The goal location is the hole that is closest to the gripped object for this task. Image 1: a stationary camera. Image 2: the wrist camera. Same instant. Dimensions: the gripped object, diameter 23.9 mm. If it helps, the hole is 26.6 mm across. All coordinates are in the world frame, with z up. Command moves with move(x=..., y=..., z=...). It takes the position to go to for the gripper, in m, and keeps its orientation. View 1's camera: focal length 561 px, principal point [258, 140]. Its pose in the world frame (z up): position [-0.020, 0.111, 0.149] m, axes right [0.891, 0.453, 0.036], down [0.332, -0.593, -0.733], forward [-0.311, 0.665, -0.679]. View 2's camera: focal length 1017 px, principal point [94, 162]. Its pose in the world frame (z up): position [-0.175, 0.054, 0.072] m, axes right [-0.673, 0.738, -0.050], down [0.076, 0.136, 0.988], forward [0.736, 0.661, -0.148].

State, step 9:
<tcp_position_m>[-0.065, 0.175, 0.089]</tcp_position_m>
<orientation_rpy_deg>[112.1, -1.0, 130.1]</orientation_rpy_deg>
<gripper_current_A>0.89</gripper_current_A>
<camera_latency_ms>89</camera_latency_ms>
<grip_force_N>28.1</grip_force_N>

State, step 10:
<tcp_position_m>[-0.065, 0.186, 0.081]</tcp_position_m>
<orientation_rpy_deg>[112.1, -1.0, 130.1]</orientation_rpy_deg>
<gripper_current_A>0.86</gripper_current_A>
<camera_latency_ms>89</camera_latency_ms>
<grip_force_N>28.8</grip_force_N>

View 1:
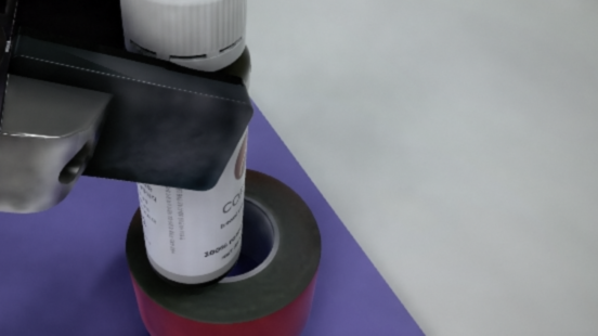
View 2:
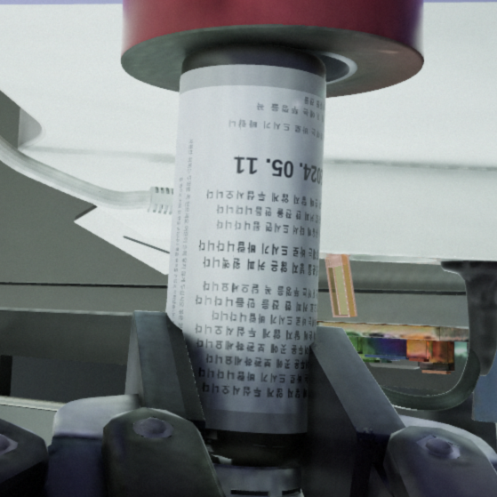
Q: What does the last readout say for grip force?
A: 28.8 N
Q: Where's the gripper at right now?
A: [-0.065, 0.186, 0.081]
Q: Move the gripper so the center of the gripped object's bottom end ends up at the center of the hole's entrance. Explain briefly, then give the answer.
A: Now at [-0.065, 0.186, 0.081]
Move by [0.004, 0.009, -0.001]
x: -0.065 + 0.004 = -0.061
y: 0.186 + 0.009 = 0.195
z: 0.081 - 0.001 = 0.080
Final answer: move(x=-0.061, y=0.195, z=0.080)
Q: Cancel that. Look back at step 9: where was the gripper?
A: [-0.065, 0.175, 0.089]
